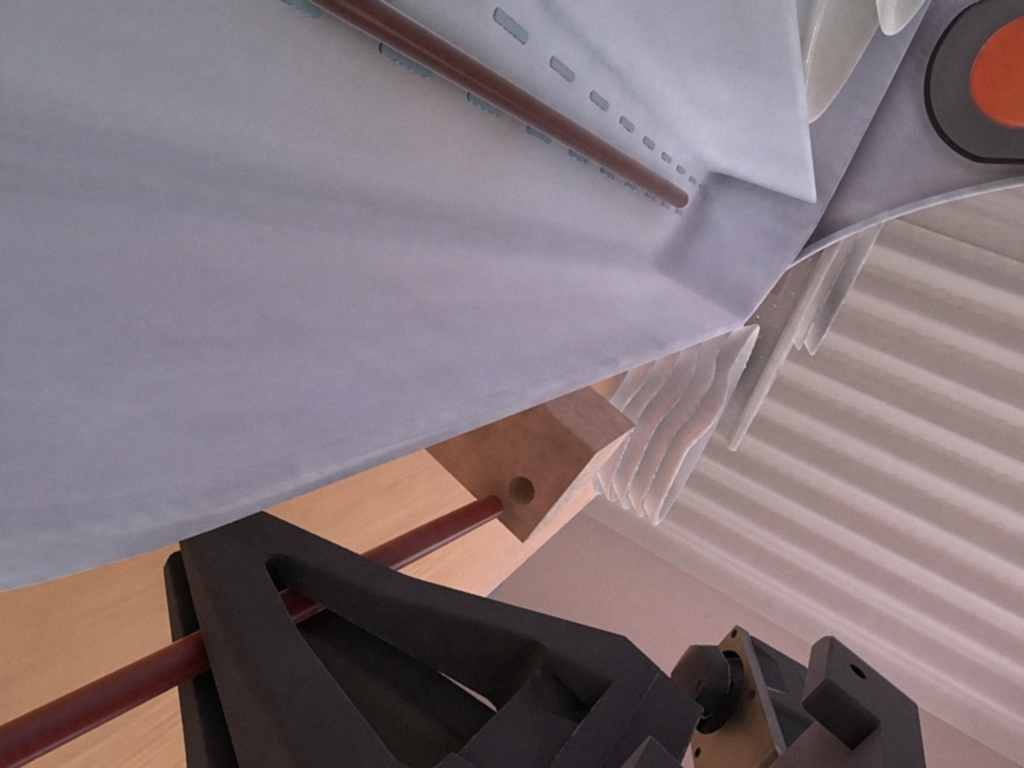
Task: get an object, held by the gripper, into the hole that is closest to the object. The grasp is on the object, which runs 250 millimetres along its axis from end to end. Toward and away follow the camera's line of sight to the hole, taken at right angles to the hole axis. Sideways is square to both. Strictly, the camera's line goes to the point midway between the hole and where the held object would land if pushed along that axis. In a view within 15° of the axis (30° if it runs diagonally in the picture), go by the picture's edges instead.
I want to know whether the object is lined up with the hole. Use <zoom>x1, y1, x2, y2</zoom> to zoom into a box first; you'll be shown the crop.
<zoom>440, 440, 570, 570</zoom>
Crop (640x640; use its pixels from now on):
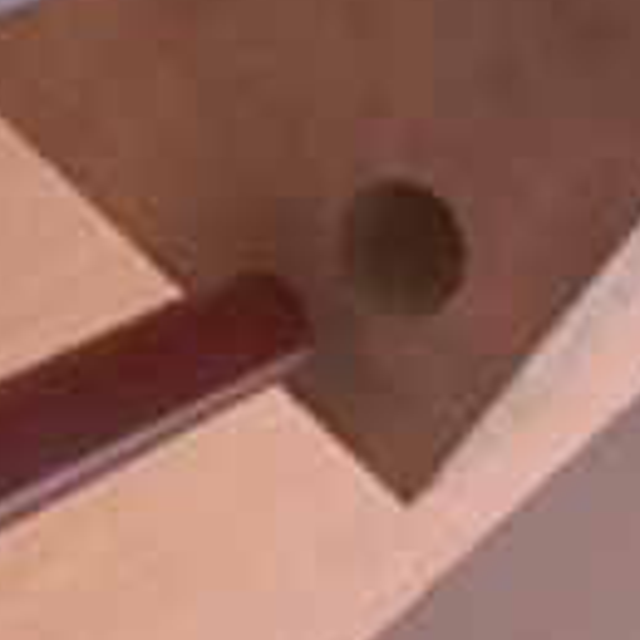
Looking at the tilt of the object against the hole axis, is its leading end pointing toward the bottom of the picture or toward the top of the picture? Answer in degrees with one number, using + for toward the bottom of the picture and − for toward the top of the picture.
3
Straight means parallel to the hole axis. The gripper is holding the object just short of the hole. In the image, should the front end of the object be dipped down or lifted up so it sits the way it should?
up
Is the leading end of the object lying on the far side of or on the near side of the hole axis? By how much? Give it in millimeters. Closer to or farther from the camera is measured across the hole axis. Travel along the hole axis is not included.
8.9 mm to the far side
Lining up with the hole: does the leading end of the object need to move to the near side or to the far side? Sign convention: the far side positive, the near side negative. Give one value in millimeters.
-8.9
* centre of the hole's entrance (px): (400, 249)
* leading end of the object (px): (259, 325)
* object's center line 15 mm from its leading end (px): (119, 394)
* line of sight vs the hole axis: 30 degrees
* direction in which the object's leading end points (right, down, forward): [0.46, -0.08, 0.89]
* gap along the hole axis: 2.4 mm
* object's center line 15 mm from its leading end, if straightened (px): (127, 409)
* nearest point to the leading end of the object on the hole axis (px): (382, 261)
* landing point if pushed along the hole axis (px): (278, 312)
